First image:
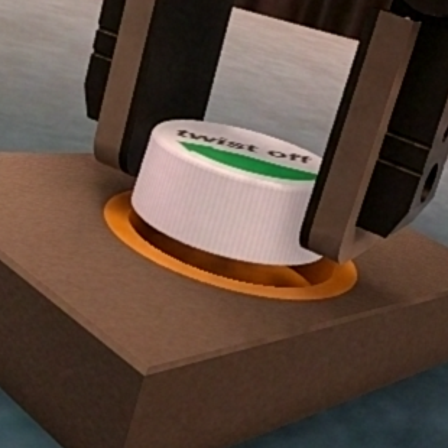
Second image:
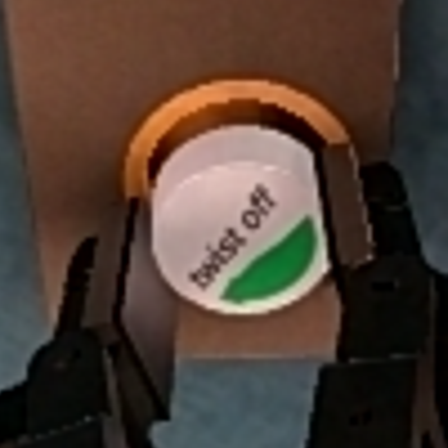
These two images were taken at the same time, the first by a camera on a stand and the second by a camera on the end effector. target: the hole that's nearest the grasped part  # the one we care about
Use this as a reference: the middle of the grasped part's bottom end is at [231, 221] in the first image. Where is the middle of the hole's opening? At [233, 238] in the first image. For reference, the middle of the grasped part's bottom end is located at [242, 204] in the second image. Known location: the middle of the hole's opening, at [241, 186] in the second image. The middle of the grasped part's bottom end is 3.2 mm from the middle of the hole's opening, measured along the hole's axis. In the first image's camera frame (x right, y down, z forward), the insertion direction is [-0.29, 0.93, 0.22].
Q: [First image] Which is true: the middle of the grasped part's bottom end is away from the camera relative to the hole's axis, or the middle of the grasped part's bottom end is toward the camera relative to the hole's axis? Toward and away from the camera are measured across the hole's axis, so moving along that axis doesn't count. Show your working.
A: The first image: leading end at [231, 221], hole at [233, 238]
The second image: leading end at [242, 204], hole at [241, 186]
Let g be the gap along the axis, d the offset away from the first image's camera, and s the offset to the right in the first image
s ≈ -1.2 mm
In the first image it looks 2.5 mm out along the axis: 0.94 g + 0.33 d = 2.5
In the second image it looks 3.4 mm out along the axis: 0.53 g - 0.67 d - 0.53 s = 3.4
Solving: g = 3.2 mm, d = -1.6 mm
Final answer: toward
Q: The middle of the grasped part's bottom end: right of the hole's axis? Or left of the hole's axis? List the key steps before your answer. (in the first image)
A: Leading end at [231, 221], hole at [233, 238]
Gap along the axis ≈ 3.2 mm
Pushed straight in, it lands at [225, 239]
Its miss has a component of 7.2 px left
Scale that way ≈ 6.02 px/mm
Offset = 7.2 / 6.02 = 1.2 mm
Final answer: left
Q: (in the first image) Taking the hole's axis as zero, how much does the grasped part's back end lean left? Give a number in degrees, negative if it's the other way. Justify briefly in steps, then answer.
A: Leading end at [231, 221]
10 mm back along its center line: [247, 165]
If it were straight, that would be at [247, 165]
The difference has a component of 0.8 px left
At about 6.18 px/mm, that's 0.8 / 6.18 = 0.1 mm
Its back end leans asin(0.1 / 10) = 1° that way, so its leading end points right
Final answer: 1
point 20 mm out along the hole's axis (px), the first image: [267, 126]
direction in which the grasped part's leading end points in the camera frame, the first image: [-0.28, 0.93, 0.22]
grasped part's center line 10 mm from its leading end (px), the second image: [243, 236]
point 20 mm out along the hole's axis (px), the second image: [243, 248]
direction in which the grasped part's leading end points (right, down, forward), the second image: [-0.03, -0.56, 0.83]
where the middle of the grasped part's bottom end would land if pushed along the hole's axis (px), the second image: [242, 195]
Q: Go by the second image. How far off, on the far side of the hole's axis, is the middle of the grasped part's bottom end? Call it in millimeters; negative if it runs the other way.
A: 2.1
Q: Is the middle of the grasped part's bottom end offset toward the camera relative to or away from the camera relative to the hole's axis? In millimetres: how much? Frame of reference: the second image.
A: away, 2.1 mm
